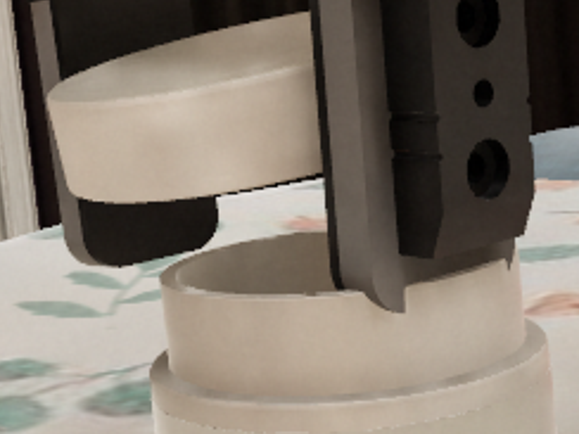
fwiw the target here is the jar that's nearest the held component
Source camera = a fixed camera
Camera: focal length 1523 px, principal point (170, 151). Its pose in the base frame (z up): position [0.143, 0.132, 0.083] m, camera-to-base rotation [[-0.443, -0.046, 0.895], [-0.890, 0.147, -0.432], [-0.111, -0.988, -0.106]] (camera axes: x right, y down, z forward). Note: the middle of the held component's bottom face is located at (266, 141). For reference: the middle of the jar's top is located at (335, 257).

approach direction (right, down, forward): [0.11, 0.99, 0.11]
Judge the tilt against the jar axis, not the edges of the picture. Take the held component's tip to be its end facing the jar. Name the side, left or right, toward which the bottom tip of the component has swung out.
right
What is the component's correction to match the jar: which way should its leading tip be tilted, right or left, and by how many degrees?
Left, 6 degrees
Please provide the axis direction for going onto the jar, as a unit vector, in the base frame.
[0.00, 0.00, -1.00]
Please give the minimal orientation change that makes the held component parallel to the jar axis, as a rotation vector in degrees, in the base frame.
[8, 1, 0]
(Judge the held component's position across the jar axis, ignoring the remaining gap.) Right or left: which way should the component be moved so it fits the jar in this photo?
right
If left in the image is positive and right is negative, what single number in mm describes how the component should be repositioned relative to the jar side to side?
-7.0 mm
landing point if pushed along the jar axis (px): (277, 249)
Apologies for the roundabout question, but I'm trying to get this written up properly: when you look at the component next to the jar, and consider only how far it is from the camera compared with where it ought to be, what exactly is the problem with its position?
It's too far from the camera
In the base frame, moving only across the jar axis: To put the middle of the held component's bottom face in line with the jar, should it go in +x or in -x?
-x
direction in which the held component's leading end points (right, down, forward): [0.22, 0.96, 0.18]
